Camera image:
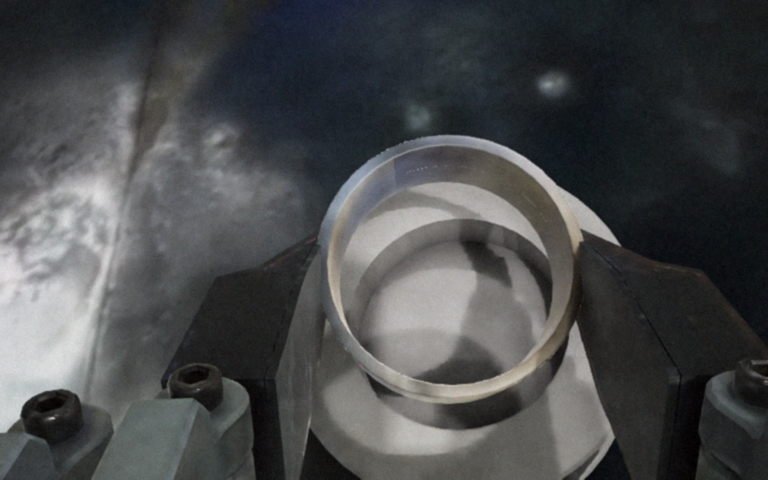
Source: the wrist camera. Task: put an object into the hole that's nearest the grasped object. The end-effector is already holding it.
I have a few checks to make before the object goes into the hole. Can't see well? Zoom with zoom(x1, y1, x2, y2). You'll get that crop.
zoom(240, 50, 670, 480)
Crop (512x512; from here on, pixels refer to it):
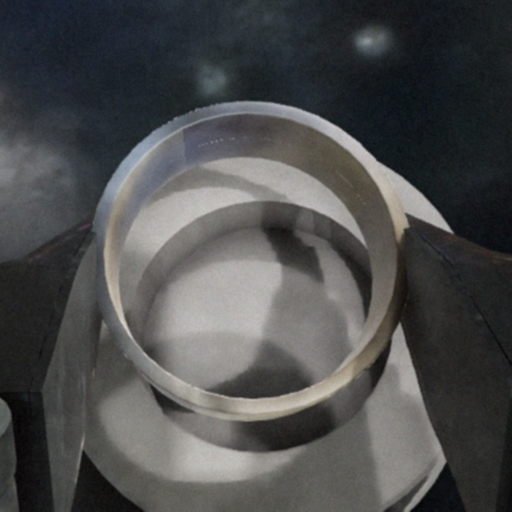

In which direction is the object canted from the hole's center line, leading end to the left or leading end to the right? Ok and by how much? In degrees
left, 5.3 deg

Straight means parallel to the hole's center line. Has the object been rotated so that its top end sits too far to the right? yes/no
yes

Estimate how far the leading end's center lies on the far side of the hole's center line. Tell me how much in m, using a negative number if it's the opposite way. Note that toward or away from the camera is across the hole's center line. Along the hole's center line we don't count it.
0.0005

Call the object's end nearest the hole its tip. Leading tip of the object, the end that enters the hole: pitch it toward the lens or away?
Toward the lens

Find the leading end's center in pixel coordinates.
[244, 278]

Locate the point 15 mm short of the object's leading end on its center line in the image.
[248, 257]

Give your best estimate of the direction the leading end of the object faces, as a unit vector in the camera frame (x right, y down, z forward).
[0.04, 0.25, 0.97]

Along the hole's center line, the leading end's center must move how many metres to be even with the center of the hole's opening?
0.0183 m

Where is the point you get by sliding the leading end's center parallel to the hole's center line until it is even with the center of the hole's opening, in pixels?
[257, 316]

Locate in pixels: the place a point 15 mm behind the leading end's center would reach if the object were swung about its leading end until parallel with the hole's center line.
[231, 239]
